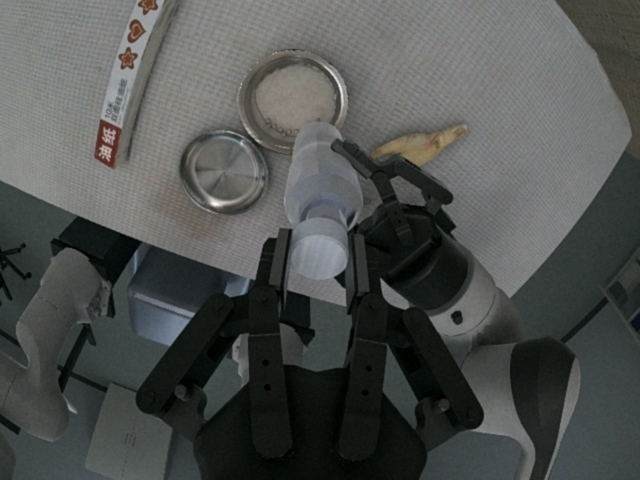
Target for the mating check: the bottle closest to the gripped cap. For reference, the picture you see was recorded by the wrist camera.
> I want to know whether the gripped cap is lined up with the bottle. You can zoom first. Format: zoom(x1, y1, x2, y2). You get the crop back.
zoom(260, 180, 360, 280)
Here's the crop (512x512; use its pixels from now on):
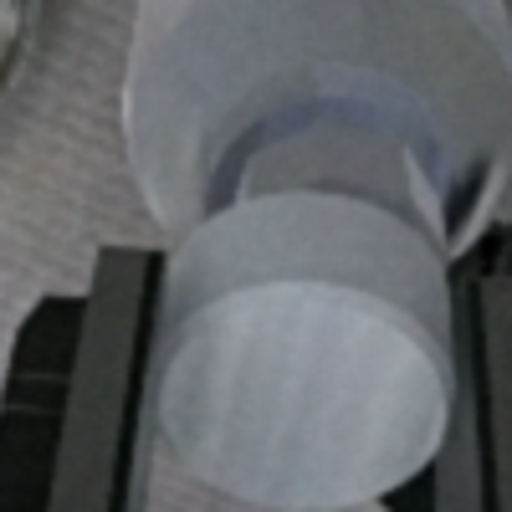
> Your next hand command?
Tilt the gripped cap's tail end 4 degrees right and 2 degrees toward the camera, pivoting on its leading end. Shift the gripped cap 3.9 mm right and 2.5 mm away from the camera. Then push it straight on.
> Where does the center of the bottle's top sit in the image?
(338, 273)
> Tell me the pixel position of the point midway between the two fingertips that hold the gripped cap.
(305, 365)
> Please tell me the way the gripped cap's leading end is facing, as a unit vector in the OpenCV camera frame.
[0.03, -0.63, 0.77]
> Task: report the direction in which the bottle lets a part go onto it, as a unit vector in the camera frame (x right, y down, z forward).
[-0.03, -0.60, 0.80]
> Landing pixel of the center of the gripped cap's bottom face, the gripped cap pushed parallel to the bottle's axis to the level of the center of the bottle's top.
(303, 258)
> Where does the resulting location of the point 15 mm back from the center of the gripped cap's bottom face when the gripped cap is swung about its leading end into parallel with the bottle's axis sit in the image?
(311, 396)
